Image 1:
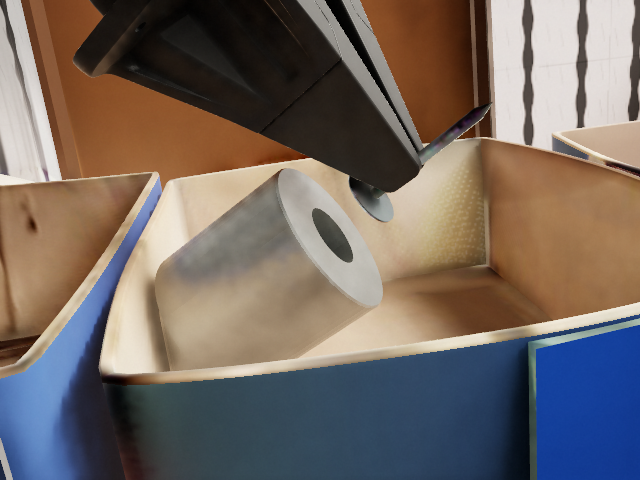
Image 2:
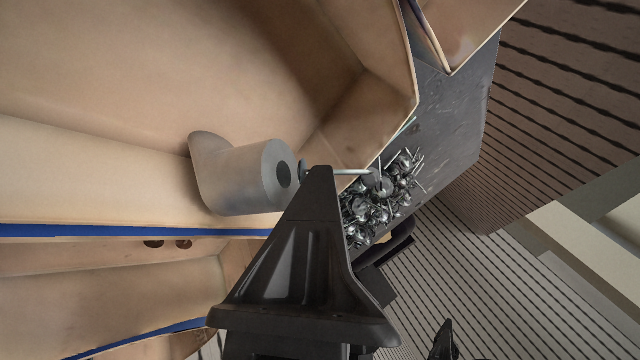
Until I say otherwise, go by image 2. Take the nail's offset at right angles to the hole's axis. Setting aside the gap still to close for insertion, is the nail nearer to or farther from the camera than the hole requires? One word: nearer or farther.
nearer

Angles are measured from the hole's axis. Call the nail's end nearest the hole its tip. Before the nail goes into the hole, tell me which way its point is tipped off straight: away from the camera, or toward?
Toward

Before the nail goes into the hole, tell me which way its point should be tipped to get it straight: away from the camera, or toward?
Away

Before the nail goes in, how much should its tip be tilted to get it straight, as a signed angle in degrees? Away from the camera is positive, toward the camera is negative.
+7.8°

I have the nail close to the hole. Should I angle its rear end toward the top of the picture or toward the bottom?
Top

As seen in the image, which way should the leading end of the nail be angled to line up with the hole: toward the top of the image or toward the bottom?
bottom

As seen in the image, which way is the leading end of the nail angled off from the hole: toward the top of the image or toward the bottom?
top
